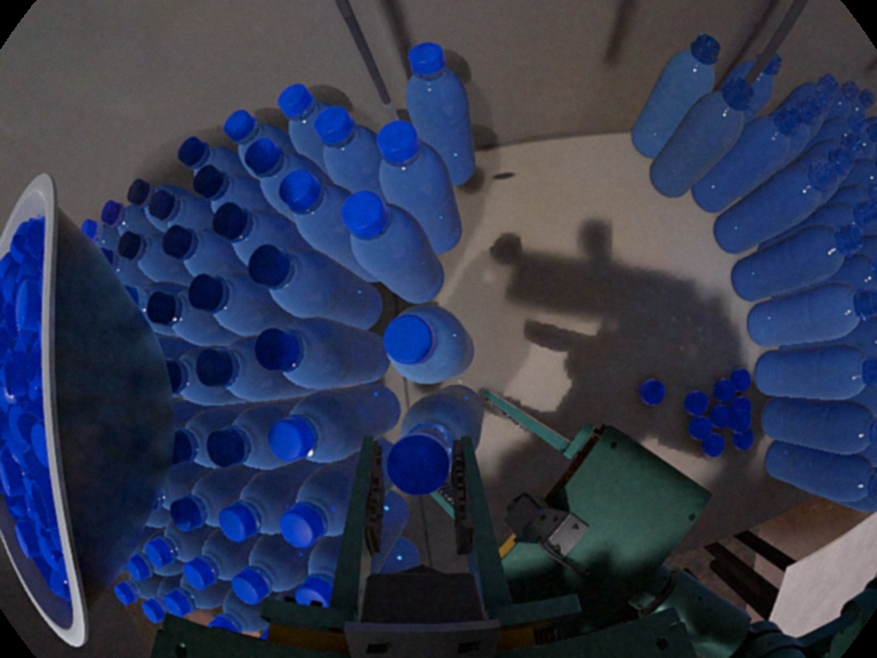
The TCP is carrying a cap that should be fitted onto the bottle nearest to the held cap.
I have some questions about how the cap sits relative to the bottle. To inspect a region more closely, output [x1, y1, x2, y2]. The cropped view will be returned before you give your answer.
[350, 410, 470, 530]
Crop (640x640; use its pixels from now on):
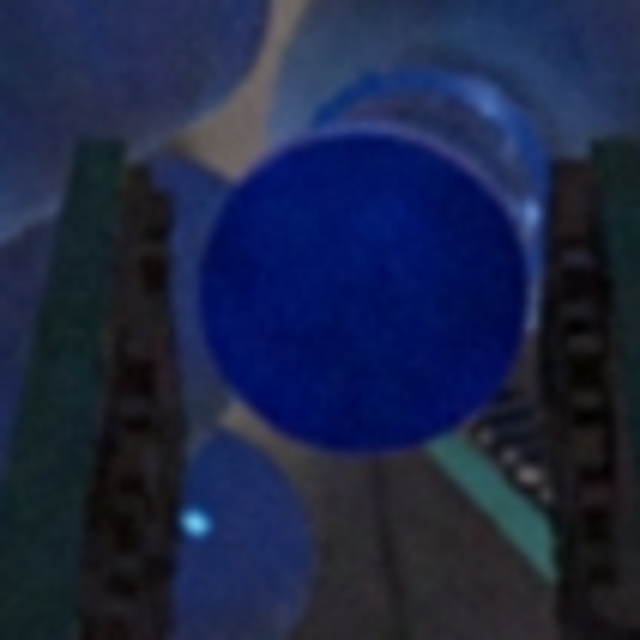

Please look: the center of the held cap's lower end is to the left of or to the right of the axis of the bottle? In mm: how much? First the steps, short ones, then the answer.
Leading end at (364, 279), bottle at (397, 233)
Gap along the axis ≈ 28.4 mm
Pushed straight on, it lands at (418, 208)
Its miss has a component of 20.7 px to the right
Scale that way ≈ 9.37 px/mm
Offset = 20.7 / 9.37 = 2.2 mm
Answer: 2.2 mm right

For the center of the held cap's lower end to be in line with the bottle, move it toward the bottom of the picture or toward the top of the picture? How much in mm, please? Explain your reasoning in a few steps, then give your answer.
Leading end at (364, 279), bottle at (397, 233)
Gap along the axis ≈ 28.4 mm
Pushed straight on, it lands at (418, 208)
Its miss has a component of 26.0 px toward the top of the picture
Scale that way ≈ 9.14 px/mm
Offset = 26.0 / 9.14 = 2.8 mm
Answer: 2.8 mm down

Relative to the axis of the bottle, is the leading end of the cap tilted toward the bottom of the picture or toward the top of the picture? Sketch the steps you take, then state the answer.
Leading end at (364, 279)
10 mm back along its center line: (364, 292)
If it were straight, that would be at (341, 309)
The difference has a component of 16.7 px toward the top of the picture
At about 11.08 px/mm, that's 16.7 / 11.08 = 1.5 mm
Its tail end leans asin(1.5 / 10) = 9° that way, so its leading end points toward the bottom of the picture
Answer: down

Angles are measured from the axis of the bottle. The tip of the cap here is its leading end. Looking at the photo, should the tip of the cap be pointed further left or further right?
It should be pointed further right.

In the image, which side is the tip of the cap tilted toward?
Left
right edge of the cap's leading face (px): (525, 282)
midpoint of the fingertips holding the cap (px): (359, 247)
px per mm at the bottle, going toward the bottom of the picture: 9.1
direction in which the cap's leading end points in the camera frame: [-0.06, 0.25, 0.97]
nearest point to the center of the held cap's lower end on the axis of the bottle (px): (340, 307)
